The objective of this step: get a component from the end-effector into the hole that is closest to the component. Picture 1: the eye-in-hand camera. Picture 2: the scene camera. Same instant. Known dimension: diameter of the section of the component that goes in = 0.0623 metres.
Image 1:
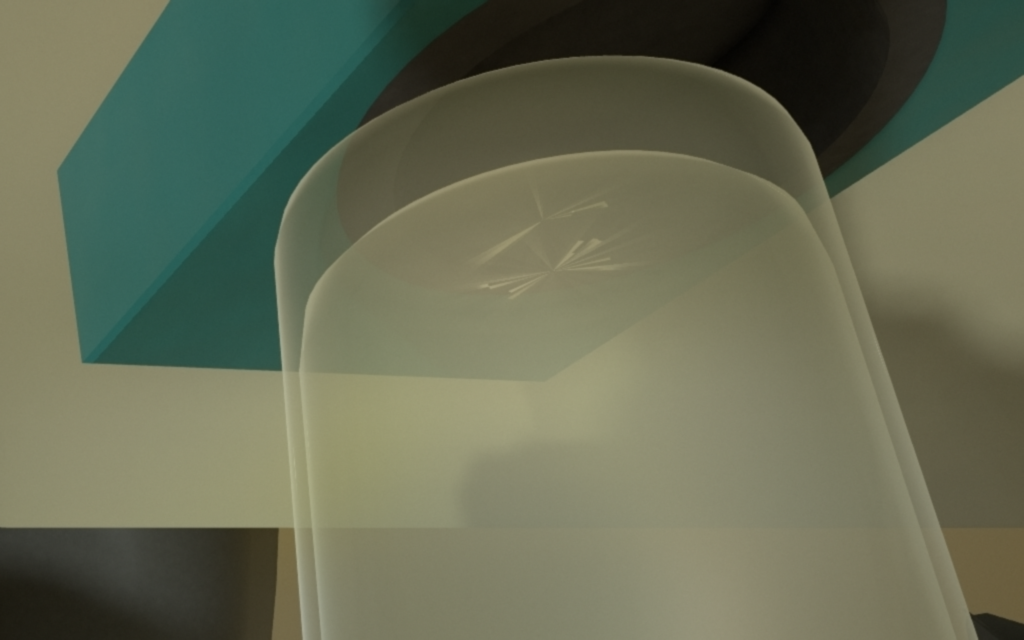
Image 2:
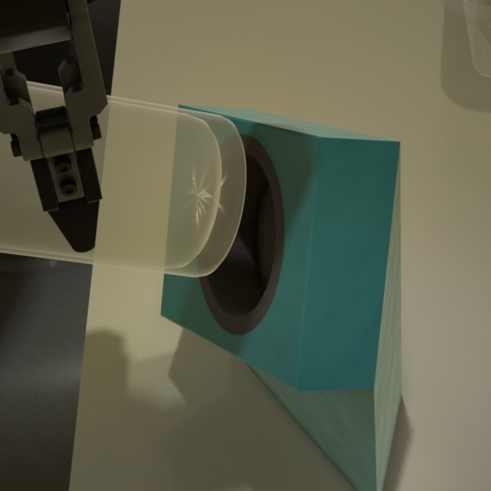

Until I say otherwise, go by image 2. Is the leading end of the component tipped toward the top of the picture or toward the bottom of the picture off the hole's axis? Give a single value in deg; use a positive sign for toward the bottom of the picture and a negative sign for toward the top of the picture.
6

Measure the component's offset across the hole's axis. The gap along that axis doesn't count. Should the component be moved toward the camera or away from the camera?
toward the camera

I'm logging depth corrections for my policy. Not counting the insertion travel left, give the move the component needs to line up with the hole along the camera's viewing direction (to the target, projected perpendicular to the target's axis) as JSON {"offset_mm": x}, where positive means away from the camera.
{"offset_mm": -6.3}

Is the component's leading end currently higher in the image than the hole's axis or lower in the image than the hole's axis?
Higher

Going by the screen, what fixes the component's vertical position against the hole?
Bring it lower

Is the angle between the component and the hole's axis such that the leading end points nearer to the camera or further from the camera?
Nearer
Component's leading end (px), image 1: x=541, y=211
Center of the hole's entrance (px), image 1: x=641, y=147
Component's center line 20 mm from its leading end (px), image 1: x=572, y=366
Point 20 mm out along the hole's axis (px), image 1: x=696, y=287
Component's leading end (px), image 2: x=215, y=197
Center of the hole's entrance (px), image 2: x=237, y=234
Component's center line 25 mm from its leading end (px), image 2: x=155, y=188
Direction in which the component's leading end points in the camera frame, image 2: [0.91, 0.13, 0.40]
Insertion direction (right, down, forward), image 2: [0.90, 0.02, 0.44]
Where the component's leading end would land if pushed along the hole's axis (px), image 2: x=231, y=198
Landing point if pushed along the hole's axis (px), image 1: x=525, y=165

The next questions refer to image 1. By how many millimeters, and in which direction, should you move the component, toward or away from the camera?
5.9 mm away from the camera
